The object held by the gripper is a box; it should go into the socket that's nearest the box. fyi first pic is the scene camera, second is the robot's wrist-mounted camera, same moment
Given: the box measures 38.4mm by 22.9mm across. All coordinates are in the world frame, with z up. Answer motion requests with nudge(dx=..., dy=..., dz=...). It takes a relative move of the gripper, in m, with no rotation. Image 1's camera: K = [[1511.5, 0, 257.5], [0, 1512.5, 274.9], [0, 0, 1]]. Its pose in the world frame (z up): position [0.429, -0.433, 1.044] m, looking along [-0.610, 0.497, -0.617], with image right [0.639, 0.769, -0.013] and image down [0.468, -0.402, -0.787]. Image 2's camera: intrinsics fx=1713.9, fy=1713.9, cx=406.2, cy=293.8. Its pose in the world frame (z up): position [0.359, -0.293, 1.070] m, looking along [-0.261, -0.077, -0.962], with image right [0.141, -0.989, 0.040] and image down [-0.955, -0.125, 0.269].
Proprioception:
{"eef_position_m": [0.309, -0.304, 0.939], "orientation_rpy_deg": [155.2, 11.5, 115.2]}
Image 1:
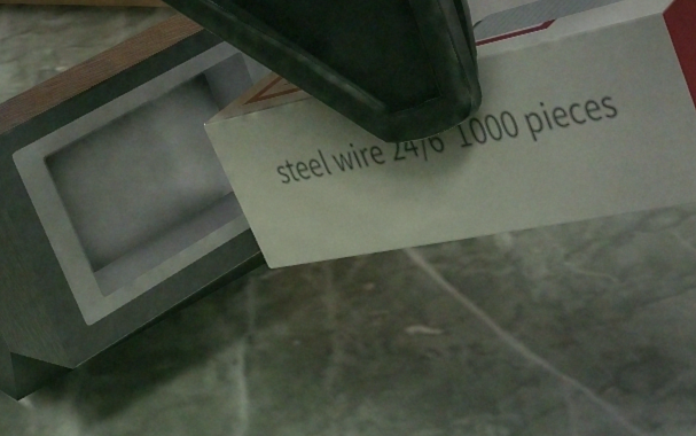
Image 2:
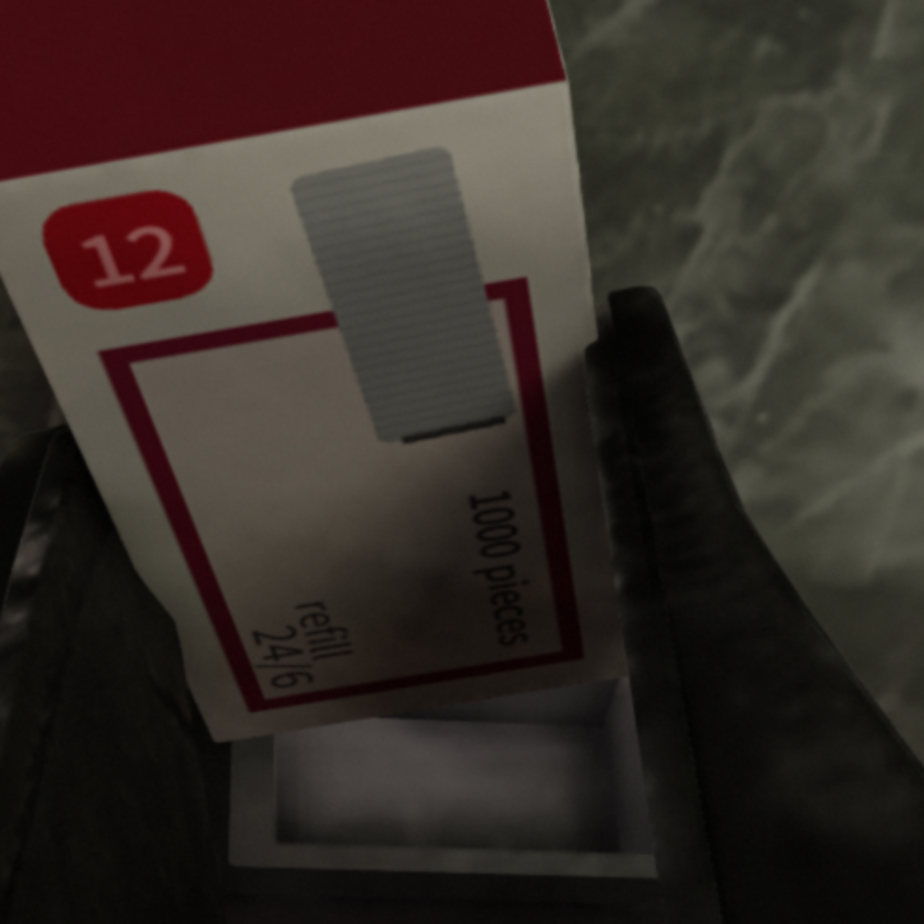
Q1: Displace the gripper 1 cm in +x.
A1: nudge(dx=0.010, dy=0.000, dz=0.000)
